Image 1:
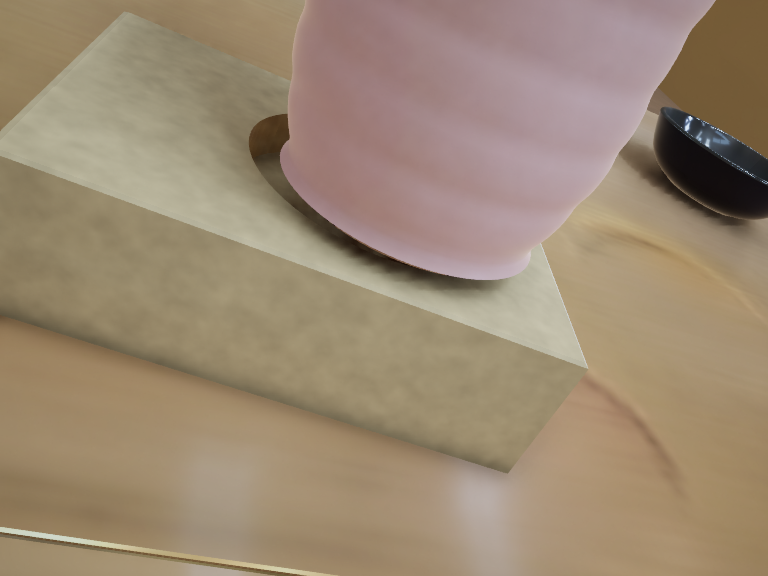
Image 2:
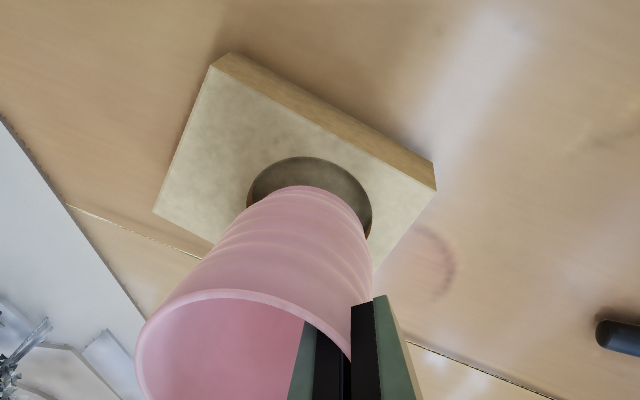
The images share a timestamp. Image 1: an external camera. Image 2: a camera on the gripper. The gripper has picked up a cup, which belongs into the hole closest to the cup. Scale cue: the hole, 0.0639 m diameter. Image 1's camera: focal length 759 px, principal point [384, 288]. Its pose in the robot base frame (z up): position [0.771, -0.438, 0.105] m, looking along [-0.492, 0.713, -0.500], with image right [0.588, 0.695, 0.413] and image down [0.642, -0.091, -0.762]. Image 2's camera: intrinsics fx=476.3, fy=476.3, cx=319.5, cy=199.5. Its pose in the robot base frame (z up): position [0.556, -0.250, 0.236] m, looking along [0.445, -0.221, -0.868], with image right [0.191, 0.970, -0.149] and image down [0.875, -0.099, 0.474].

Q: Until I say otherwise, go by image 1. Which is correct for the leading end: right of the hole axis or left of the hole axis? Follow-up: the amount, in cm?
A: right, 0.73 cm
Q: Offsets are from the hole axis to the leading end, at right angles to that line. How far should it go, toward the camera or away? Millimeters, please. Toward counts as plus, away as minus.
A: -9.1 mm
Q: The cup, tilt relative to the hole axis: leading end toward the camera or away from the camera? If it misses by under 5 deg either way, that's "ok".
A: ok
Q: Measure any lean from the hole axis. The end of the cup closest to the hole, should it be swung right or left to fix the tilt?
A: It should be swung left.
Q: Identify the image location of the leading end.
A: [405, 205]
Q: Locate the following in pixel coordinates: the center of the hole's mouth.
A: [379, 186]
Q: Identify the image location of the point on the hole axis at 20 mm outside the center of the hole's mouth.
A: [416, 111]
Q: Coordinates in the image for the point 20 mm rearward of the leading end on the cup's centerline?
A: [443, 125]
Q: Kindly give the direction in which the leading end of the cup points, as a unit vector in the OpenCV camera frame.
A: [-0.38, 0.79, 0.48]
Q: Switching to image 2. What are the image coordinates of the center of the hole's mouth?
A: [308, 215]
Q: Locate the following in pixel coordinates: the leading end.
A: [306, 237]
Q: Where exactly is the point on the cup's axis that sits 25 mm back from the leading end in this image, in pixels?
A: [296, 265]
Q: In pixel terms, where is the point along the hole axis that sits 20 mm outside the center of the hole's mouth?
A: [300, 237]
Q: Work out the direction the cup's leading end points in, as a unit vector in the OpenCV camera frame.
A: [0.17, -0.43, 0.89]
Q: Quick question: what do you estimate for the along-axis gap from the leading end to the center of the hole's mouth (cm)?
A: 0.27 cm
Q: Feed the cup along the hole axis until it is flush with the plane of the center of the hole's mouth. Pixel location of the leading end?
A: [307, 235]
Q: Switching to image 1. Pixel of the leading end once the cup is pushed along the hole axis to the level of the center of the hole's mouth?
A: [400, 215]
